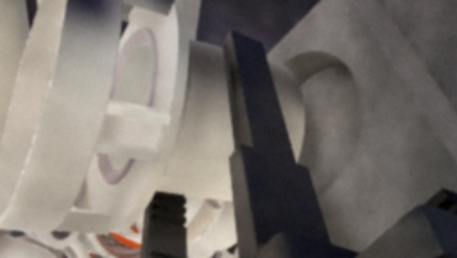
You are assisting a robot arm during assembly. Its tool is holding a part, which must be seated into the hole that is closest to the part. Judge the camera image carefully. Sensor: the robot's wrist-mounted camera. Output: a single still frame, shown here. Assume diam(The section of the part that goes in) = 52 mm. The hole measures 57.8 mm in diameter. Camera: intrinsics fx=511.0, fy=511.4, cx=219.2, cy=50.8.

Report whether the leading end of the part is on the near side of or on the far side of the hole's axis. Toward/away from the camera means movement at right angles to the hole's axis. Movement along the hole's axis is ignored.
far side
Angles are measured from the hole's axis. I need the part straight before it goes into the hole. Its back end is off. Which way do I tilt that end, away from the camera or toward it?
Toward the camera.
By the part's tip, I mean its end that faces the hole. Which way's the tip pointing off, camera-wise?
Toward the camera.
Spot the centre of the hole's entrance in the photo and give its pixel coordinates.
(296, 125)
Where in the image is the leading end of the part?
(262, 131)
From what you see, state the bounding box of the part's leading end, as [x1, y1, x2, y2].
[227, 63, 305, 204]
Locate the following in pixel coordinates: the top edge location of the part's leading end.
(279, 63)
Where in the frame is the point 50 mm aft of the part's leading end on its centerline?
(135, 105)
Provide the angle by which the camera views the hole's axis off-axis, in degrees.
47.7°
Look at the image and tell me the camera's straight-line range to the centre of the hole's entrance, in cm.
19.0 cm
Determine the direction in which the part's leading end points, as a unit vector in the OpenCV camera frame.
[0.87, 0.24, 0.43]
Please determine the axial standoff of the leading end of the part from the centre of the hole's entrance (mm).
6.7 mm
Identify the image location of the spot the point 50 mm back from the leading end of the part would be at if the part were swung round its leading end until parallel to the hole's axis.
(147, 89)
